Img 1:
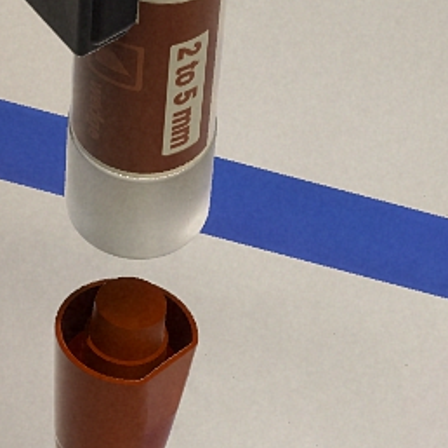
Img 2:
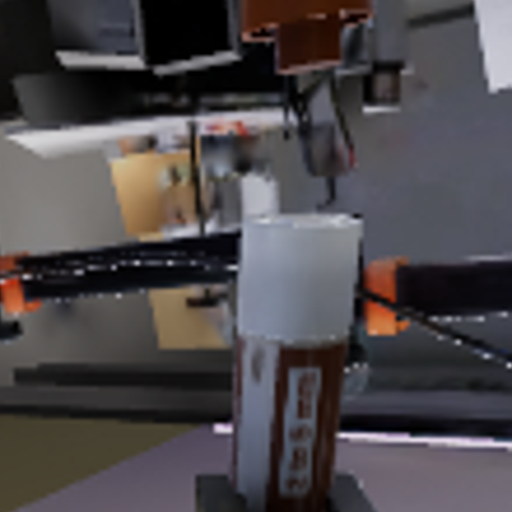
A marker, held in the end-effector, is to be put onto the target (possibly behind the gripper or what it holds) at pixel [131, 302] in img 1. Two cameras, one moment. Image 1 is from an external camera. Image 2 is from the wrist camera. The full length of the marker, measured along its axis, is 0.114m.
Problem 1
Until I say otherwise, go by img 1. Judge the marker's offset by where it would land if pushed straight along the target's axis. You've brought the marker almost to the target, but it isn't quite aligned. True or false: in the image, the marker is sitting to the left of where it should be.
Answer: True
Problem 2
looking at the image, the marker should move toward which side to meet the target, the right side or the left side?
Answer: the right side
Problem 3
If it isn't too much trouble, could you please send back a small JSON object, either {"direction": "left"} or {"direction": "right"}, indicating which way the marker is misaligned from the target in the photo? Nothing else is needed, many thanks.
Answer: {"direction": "left"}
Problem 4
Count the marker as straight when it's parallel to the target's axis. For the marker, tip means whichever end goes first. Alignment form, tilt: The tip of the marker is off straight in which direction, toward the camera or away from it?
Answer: The tip is off straight by 9.4° away from the camera.
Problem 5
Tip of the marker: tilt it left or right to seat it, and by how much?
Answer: Left by 2.9°
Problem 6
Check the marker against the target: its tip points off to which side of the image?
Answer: Right
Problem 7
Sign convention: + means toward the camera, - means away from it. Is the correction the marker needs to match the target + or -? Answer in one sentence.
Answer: The correction is -.
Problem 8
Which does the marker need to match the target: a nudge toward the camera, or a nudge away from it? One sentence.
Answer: It needs a nudge away from the camera.
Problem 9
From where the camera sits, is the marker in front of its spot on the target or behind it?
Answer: in front
